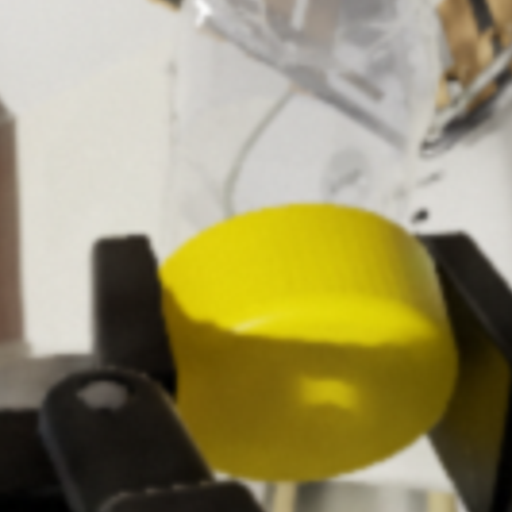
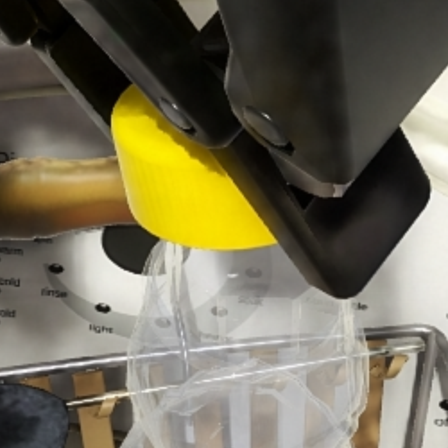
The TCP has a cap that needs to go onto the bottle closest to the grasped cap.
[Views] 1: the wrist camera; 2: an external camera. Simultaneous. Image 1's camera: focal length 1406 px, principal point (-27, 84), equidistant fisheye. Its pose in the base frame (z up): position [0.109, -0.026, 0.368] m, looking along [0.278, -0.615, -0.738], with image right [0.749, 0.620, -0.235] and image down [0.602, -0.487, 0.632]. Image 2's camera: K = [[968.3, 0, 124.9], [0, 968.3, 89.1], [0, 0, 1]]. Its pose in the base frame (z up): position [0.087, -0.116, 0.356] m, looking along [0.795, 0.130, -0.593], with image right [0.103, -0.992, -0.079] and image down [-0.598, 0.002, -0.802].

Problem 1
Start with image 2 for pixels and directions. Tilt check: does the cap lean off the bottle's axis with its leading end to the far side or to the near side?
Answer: near side
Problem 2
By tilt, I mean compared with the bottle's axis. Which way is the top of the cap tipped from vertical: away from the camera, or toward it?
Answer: away
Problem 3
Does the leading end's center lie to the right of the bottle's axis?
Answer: no
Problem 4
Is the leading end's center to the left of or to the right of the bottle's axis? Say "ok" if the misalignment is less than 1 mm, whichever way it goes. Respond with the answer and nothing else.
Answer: left
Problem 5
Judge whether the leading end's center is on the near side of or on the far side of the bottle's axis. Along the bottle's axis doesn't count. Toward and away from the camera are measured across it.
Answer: far side
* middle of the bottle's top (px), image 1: (272, 248)
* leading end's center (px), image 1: (290, 301)
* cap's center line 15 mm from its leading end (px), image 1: (308, 404)
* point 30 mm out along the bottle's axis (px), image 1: (247, 445)
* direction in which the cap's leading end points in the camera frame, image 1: [0.01, -0.66, 0.75]
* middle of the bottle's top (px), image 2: (259, 234)
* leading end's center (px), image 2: (242, 183)
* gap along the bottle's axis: 9.1 mm
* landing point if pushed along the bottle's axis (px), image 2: (242, 226)
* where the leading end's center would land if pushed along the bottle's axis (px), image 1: (296, 246)
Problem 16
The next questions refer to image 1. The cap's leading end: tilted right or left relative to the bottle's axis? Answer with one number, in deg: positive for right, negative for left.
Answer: -12.8
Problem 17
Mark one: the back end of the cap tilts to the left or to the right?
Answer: right
